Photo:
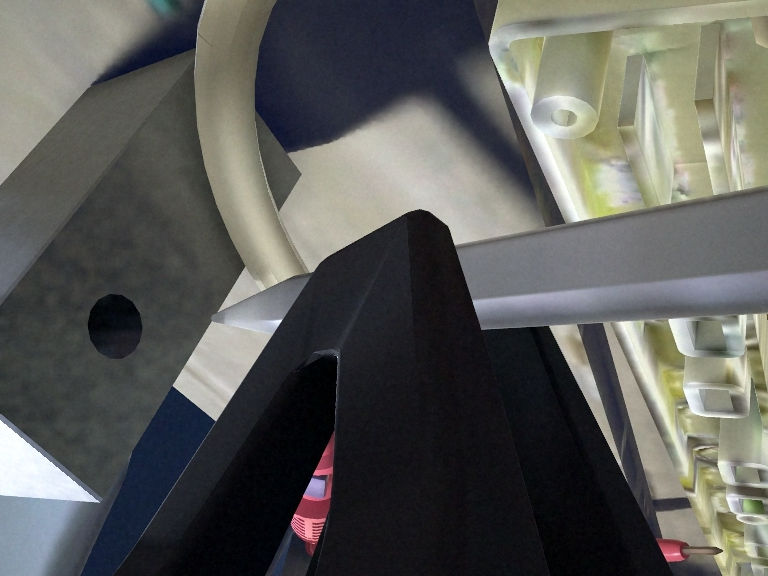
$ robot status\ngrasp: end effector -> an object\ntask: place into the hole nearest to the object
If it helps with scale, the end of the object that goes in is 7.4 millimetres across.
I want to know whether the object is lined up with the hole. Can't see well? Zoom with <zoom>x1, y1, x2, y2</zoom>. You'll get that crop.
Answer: <zoom>20, 170, 390, 540</zoom>
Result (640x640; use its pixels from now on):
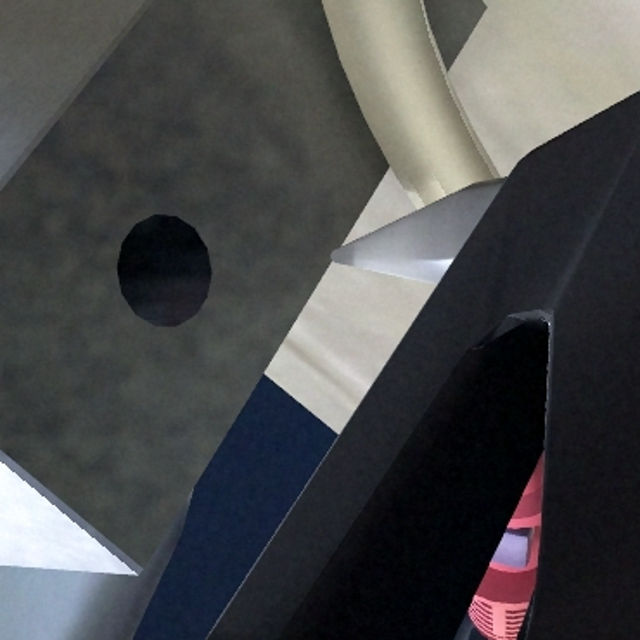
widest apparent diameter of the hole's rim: 112 px
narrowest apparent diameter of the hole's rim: 93 px
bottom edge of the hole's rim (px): (171, 327)
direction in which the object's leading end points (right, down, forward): [-0.63, 0.09, 0.77]

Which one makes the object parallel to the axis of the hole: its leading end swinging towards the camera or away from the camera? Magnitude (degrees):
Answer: towards, 14.4°

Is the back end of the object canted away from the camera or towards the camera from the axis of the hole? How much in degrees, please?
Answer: towards, 14.4°
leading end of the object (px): (336, 256)
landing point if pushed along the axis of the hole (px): (221, 268)
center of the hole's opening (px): (165, 270)
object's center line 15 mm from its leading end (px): (445, 242)

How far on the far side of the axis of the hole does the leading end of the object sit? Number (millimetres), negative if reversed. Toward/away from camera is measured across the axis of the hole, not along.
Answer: +5.3
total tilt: 14.4°
